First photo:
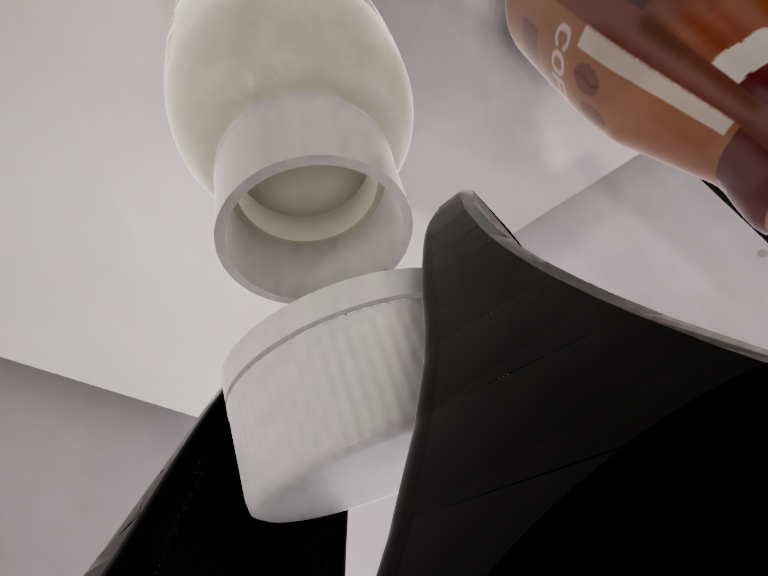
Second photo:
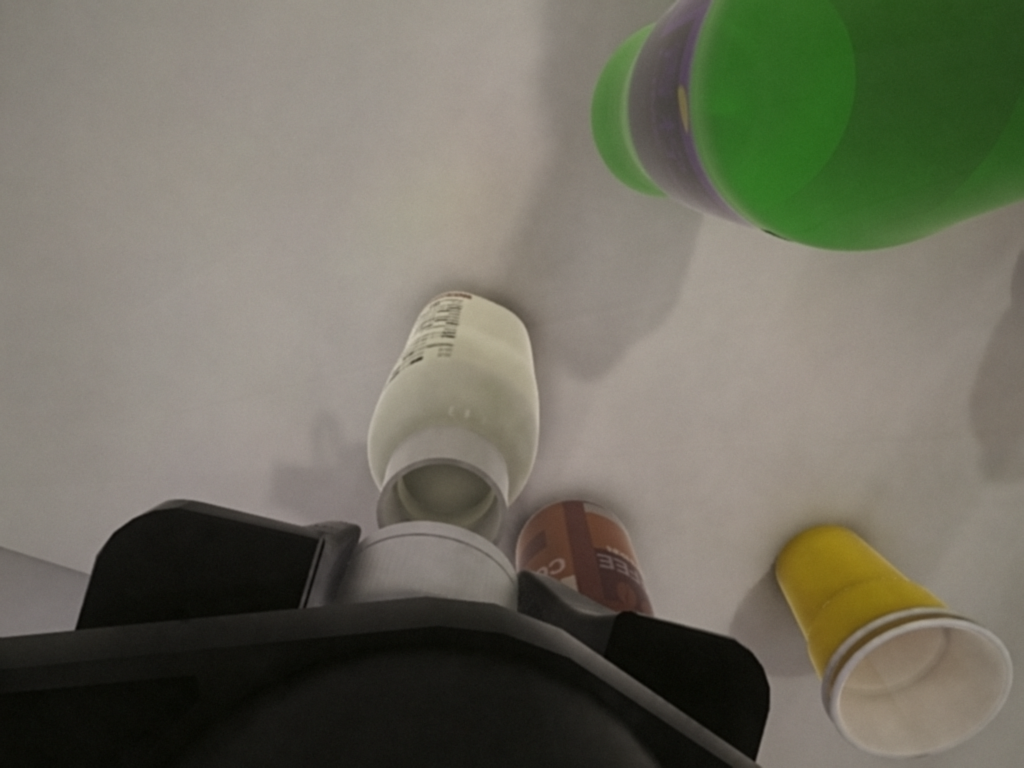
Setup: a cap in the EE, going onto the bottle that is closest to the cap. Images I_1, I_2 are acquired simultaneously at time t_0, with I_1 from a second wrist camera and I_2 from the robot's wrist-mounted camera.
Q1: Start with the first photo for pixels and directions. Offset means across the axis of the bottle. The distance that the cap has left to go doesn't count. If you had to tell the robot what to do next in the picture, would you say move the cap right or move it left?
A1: I'd say move it left.
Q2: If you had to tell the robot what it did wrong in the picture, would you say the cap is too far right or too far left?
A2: I'd say it's too far right.
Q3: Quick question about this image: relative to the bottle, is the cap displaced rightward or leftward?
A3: It's displaced rightward.
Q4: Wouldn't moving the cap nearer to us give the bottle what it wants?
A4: Yes
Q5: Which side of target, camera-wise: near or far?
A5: Far.
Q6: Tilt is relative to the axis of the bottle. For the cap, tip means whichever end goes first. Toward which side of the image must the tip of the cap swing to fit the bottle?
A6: Right
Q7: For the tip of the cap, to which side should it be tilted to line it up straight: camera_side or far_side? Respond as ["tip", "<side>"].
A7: ["tip", "far_side"]
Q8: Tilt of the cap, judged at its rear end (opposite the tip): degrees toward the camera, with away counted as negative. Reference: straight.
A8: -9°
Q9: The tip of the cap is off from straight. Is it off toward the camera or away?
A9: toward
